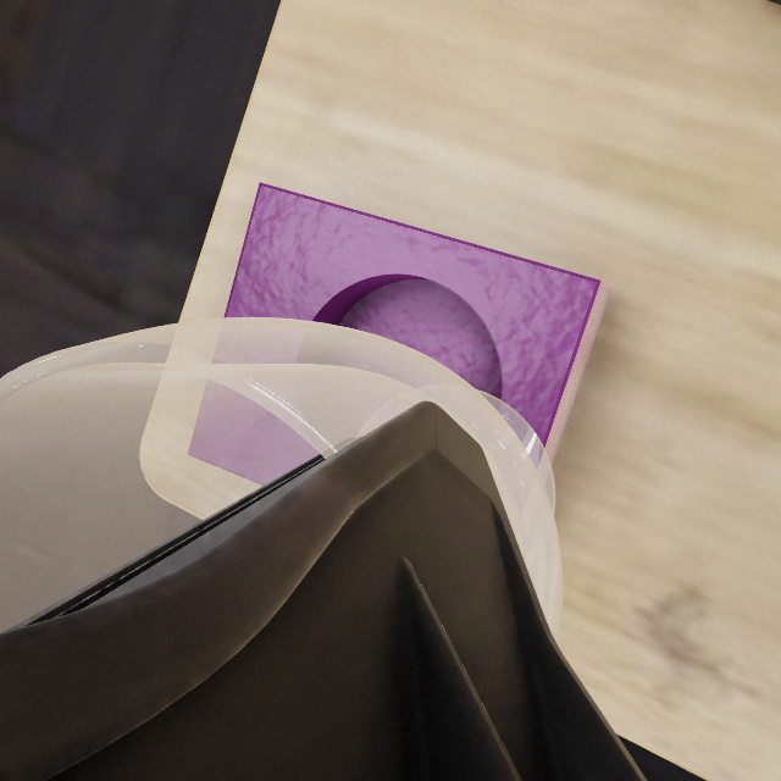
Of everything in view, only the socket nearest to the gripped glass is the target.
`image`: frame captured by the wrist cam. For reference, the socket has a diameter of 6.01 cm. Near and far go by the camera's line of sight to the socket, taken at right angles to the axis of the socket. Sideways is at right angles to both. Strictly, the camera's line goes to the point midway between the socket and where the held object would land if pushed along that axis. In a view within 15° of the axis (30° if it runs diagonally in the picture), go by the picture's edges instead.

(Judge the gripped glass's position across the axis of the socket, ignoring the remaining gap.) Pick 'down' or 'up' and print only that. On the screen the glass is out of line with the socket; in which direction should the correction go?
up
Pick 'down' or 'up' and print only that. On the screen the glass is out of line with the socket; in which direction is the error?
down
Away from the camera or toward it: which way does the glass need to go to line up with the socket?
away
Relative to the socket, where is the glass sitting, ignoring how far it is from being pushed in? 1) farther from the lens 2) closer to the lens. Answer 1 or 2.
2
